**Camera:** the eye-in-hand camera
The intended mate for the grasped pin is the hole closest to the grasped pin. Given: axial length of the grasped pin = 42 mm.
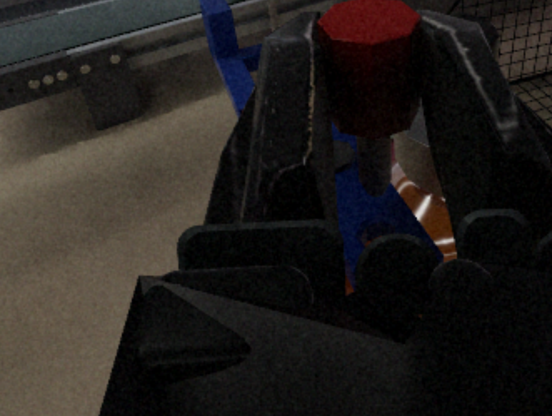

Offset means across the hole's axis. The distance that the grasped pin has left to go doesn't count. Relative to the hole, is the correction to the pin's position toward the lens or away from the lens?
Toward the lens
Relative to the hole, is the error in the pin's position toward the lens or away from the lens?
Away from the lens
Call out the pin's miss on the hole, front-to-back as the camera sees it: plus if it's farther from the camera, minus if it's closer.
+8 mm
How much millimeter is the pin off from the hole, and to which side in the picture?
1 mm to the left
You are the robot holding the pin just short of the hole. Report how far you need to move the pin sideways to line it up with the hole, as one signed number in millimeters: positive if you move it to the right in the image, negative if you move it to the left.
+1 mm
